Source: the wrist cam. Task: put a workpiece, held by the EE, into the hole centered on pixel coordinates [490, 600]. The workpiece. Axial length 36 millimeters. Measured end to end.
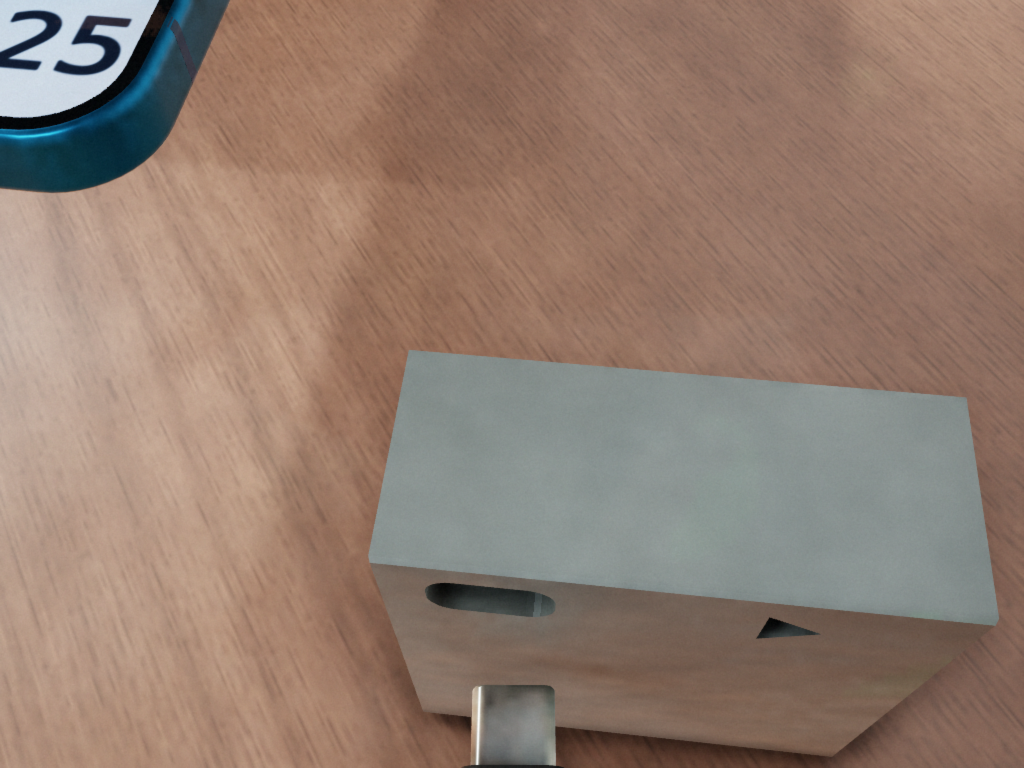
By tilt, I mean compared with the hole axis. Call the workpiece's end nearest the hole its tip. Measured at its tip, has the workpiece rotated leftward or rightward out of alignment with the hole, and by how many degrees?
Leftward, 6°
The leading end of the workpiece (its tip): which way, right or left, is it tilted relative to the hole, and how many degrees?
Left, 6°
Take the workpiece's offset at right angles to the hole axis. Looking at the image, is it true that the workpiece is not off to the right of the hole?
No
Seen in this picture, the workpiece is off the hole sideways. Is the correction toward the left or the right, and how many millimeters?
Toward the left, 3 mm
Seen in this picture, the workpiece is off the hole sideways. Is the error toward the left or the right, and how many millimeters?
Toward the right, 3 mm
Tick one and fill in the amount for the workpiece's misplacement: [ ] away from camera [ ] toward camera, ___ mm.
Away from camera, 14 mm
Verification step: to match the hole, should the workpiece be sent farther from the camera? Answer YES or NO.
NO
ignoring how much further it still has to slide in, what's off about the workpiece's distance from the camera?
it's too far
